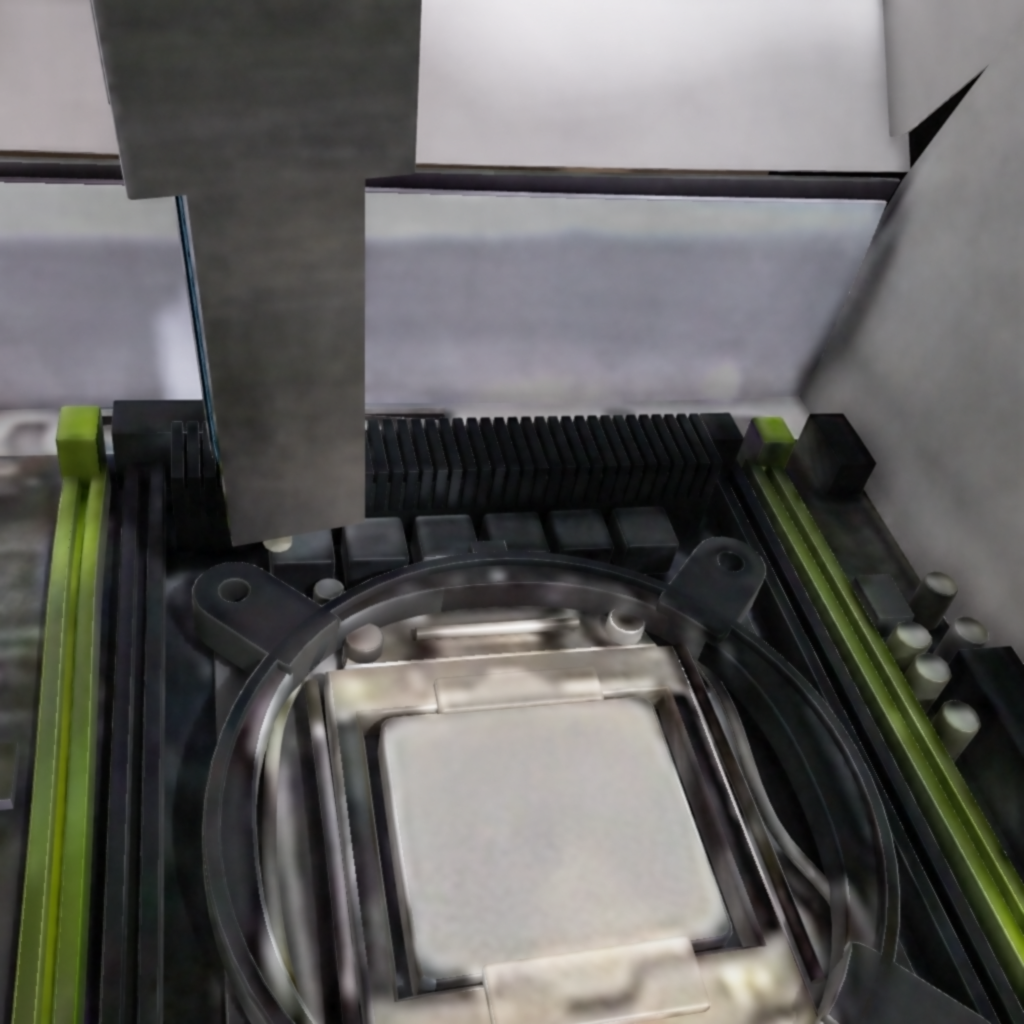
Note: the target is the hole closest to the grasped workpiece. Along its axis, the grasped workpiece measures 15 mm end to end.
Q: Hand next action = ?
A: Move the grasped workpiece 6 mm left. Then push it straight in.
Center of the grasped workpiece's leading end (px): (277, 543)
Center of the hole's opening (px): (234, 590)
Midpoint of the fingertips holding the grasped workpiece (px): (284, 475)
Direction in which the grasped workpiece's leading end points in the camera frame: [-0.16, 0.71, 0.69]
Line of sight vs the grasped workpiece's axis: 44°
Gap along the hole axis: 10 mm
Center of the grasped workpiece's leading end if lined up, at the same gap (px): (233, 542)
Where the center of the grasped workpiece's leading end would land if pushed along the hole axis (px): (276, 591)
